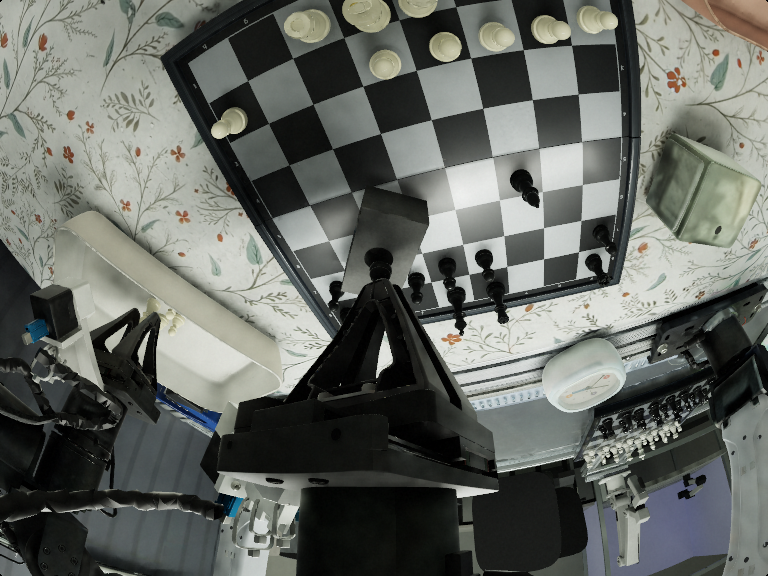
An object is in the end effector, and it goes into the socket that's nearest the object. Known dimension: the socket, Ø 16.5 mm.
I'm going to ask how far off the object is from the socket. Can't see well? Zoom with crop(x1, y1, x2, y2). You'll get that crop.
crop(330, 220, 430, 320)
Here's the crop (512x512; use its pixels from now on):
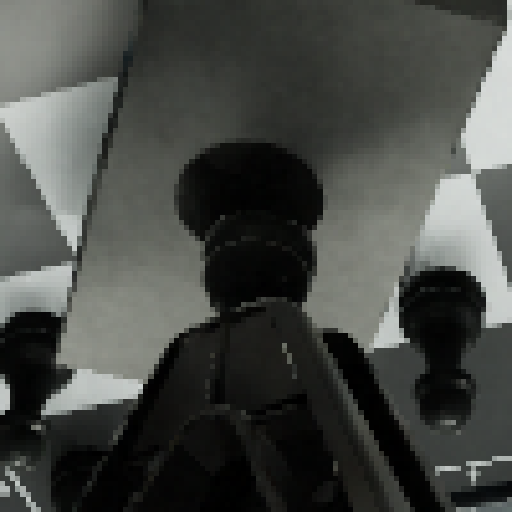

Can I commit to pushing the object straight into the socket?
Not yet. Tilt the object's tail end 3° right and 9° toward the camera, pivoting on its leading end. Move the object 1.7 mm left. Then guide it straight in.
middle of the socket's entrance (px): (249, 200)
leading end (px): (261, 247)
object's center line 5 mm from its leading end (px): (255, 284)
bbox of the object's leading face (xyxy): [204, 209, 318, 283]
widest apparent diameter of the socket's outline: 150 px
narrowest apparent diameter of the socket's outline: 115 px
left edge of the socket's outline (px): (174, 194)
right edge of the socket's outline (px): (323, 207)
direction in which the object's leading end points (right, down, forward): [0.11, -0.80, 0.59]
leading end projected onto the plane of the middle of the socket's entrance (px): (264, 202)
